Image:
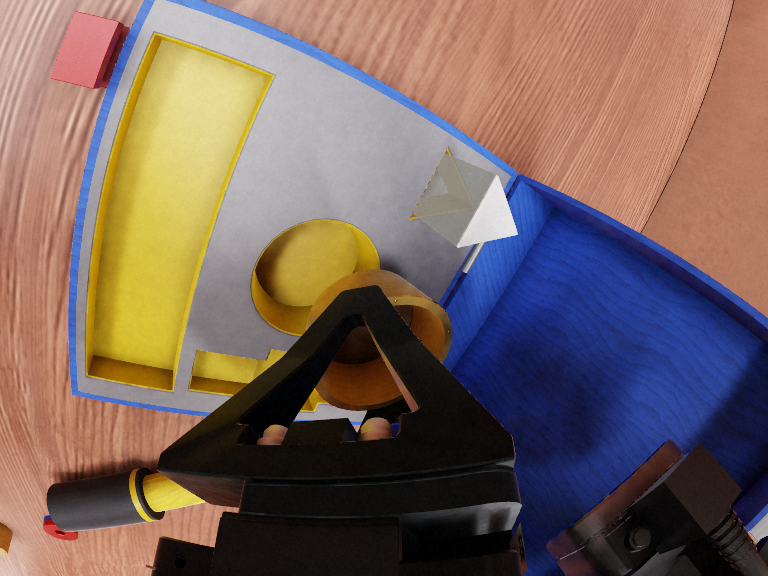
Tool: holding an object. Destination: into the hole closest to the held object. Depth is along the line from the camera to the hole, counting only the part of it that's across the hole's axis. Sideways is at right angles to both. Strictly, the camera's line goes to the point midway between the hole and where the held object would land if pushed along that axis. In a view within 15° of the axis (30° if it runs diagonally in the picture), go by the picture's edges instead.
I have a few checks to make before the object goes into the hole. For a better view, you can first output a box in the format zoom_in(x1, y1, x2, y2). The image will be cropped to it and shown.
zoom_in(160, 160, 450, 450)
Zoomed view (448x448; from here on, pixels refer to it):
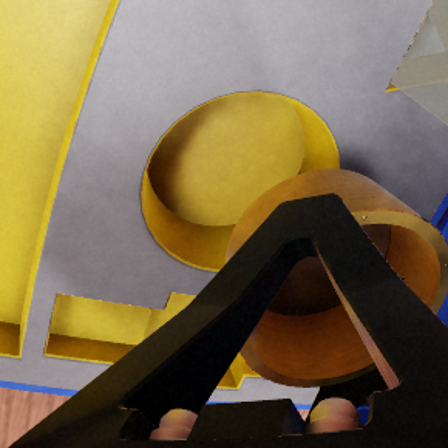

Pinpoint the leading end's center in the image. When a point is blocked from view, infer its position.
(313, 247)

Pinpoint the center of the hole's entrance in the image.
(244, 190)

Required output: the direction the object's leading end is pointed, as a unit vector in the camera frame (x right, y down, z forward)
[-0.38, -0.52, 0.76]

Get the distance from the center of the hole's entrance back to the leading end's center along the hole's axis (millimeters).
17.6

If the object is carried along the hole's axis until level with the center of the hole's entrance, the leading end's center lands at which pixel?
(292, 213)

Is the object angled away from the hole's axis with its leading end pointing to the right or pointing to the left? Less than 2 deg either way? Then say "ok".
ok

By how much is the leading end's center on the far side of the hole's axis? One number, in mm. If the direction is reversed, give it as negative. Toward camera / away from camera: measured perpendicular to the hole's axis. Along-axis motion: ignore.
16.1

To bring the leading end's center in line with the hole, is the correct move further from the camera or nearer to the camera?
Nearer
